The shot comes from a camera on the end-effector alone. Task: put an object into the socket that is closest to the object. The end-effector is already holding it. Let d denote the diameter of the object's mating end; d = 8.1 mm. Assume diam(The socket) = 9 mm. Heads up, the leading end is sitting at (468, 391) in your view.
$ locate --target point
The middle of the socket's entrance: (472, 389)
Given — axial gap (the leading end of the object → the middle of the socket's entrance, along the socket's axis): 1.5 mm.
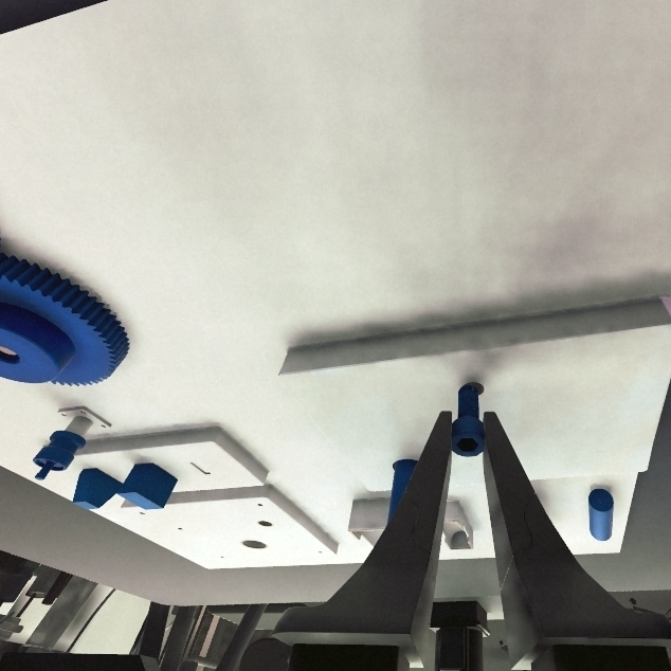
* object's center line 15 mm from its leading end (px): (467, 418)
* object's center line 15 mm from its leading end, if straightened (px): (468, 423)
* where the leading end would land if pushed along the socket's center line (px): (468, 388)

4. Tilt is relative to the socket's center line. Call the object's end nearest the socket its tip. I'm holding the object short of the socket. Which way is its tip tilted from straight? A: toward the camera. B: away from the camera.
B

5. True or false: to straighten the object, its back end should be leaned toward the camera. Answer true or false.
false

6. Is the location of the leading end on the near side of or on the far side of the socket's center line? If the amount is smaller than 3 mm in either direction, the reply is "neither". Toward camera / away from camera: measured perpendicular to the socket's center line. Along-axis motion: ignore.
neither

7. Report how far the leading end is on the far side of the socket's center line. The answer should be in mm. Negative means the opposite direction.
-0.4
